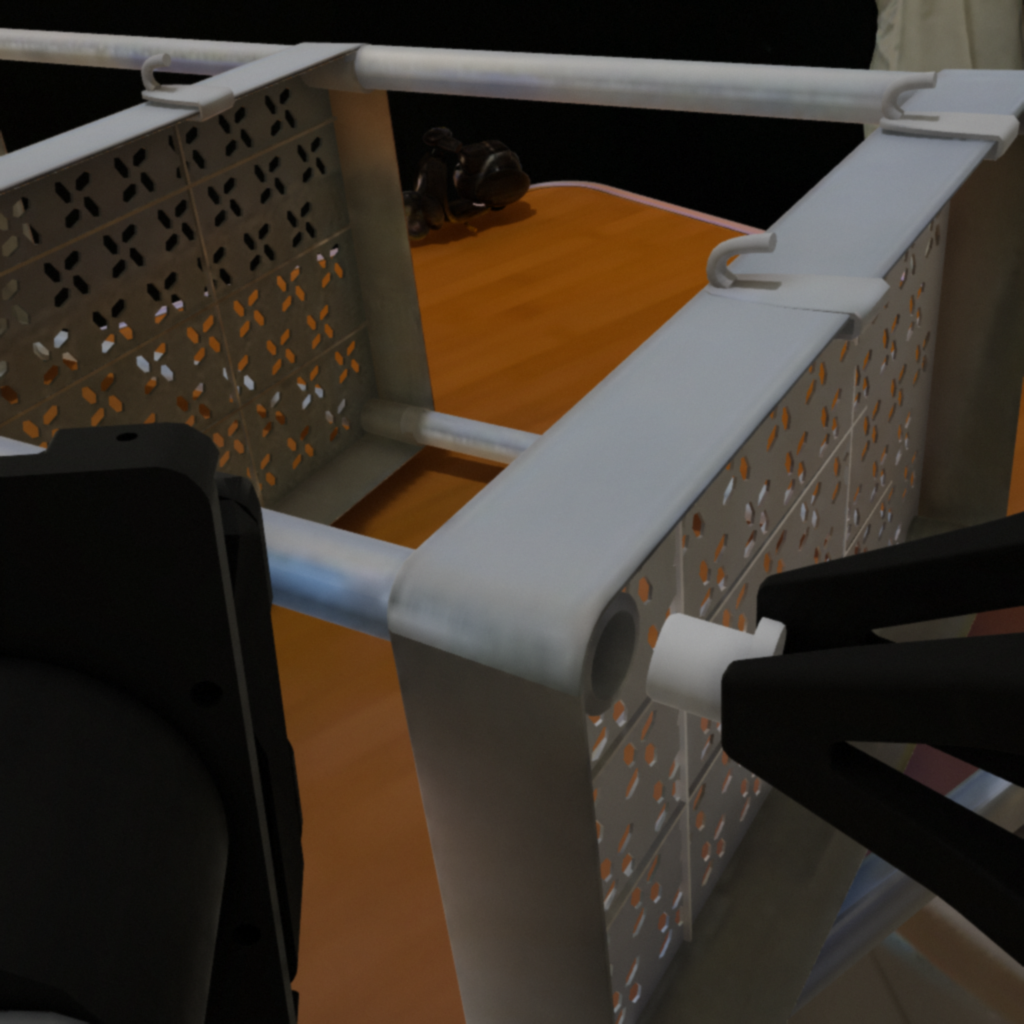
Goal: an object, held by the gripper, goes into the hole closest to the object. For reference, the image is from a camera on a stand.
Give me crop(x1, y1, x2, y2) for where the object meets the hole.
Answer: crop(520, 520, 760, 760)
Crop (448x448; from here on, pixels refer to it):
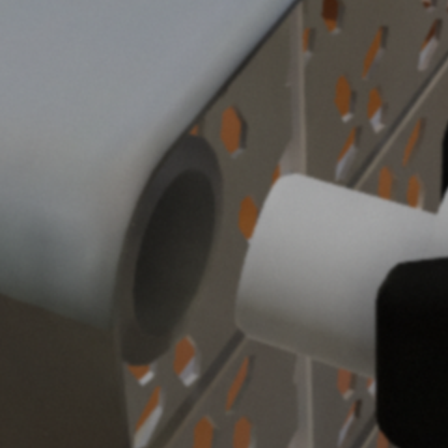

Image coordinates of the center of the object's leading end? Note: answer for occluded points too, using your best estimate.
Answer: (259, 251)

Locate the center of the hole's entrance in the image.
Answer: (173, 252)

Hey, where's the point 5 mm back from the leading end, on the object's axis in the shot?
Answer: (322, 270)

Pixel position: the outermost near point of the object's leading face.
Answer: (247, 247)

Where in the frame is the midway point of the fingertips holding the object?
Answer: (410, 264)

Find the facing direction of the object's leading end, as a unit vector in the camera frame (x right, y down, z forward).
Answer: [-0.92, -0.27, 0.29]

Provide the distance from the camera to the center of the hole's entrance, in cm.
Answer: 18.8 cm

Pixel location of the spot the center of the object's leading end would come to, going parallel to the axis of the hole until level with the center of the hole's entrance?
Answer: (171, 224)

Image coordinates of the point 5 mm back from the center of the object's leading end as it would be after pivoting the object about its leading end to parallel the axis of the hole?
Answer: (320, 269)

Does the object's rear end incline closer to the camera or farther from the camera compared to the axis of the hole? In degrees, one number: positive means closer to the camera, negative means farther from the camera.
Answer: -12

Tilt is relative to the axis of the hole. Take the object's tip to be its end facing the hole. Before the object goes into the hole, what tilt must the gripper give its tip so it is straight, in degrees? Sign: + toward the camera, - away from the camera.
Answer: -12°

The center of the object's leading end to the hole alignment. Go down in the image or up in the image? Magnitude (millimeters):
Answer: 2 mm down

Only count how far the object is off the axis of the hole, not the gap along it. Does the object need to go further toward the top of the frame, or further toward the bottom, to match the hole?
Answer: Further toward the bottom

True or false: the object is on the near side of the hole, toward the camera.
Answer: True

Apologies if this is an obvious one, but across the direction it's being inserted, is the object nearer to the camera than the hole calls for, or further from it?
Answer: nearer

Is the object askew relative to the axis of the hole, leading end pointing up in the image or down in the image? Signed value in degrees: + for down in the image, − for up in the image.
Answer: -1
